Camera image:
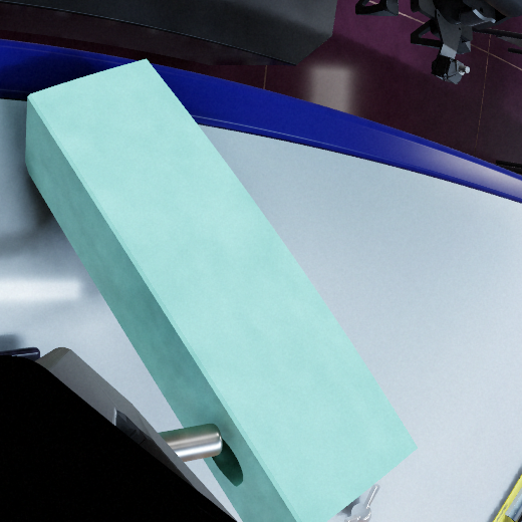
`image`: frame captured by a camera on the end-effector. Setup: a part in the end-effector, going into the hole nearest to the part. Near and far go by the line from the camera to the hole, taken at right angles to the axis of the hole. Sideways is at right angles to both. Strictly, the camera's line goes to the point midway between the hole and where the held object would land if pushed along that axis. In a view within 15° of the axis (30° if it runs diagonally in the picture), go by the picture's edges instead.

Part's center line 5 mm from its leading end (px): (185, 444)
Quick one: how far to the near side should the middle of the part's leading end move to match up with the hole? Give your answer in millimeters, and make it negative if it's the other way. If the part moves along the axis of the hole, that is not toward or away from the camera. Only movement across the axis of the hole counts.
-5.8
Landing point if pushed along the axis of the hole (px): (224, 434)
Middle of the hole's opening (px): (223, 457)
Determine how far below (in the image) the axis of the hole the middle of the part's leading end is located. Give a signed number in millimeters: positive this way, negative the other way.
-3.0
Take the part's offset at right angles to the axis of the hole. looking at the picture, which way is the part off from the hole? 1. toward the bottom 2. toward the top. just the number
2
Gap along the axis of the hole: 1.2 mm
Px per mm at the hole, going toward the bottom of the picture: 6.3
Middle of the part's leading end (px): (217, 438)
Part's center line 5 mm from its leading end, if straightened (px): (190, 455)
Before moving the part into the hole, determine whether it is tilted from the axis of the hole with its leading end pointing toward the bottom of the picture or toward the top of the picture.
Down
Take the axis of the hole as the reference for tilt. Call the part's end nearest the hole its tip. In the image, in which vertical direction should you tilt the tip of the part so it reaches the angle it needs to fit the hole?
Up
